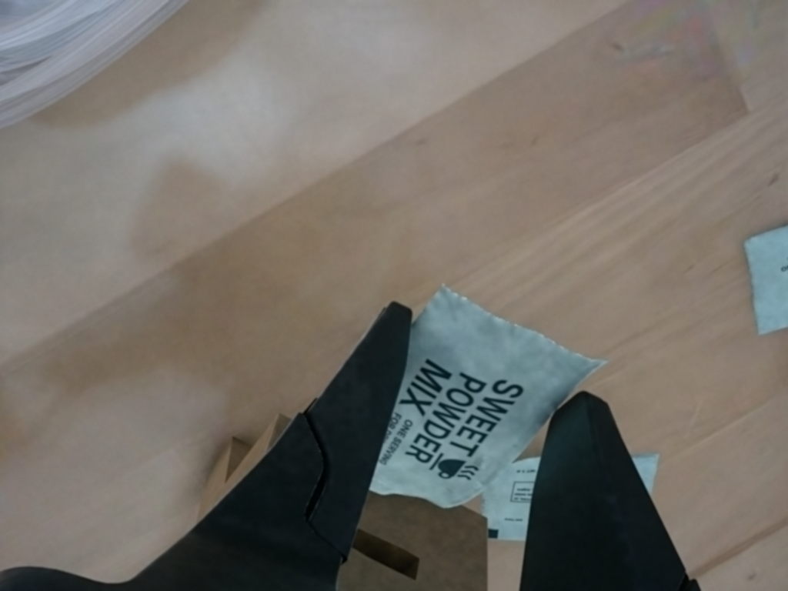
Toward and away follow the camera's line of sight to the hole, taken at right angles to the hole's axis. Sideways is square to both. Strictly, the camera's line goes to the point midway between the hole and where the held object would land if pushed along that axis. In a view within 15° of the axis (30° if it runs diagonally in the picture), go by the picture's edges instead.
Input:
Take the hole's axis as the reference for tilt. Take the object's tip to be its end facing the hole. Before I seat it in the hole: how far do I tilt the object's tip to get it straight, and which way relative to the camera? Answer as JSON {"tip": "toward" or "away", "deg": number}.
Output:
{"tip": "toward", "deg": 10}
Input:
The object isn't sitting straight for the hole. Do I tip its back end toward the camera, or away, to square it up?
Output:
Away
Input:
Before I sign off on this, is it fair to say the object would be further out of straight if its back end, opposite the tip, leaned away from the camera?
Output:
No
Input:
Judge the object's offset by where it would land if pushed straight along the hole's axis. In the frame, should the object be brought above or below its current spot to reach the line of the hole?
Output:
Below
